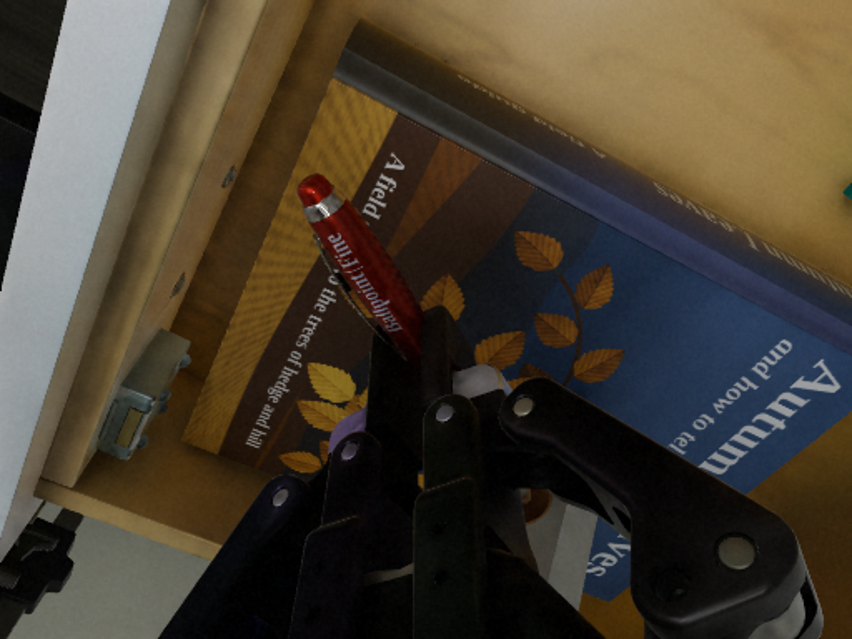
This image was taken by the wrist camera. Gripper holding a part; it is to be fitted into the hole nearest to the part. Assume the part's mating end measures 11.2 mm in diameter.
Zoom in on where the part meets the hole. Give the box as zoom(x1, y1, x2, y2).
zoom(440, 420, 610, 590)
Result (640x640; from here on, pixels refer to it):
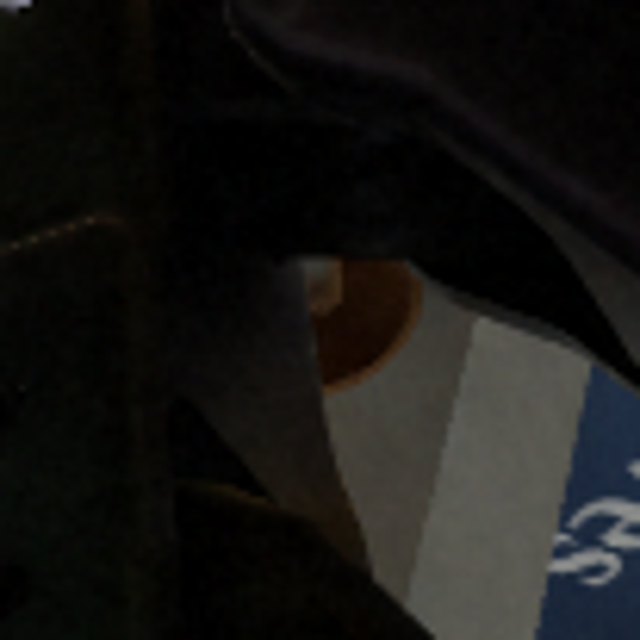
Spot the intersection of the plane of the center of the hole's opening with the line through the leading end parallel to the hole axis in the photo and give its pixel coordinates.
[338, 319]
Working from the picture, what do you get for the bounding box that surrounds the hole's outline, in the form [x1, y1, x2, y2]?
[246, 234, 412, 387]
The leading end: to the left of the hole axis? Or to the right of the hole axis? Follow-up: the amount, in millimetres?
0 mm
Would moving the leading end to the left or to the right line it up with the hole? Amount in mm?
0 mm
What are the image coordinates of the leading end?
[324, 297]
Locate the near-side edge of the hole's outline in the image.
[367, 368]
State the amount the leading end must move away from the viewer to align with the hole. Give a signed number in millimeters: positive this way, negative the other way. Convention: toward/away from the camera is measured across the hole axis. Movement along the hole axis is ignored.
2
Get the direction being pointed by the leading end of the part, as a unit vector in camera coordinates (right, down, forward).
[0.46, 0.70, 0.54]
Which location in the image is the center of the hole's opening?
[328, 308]
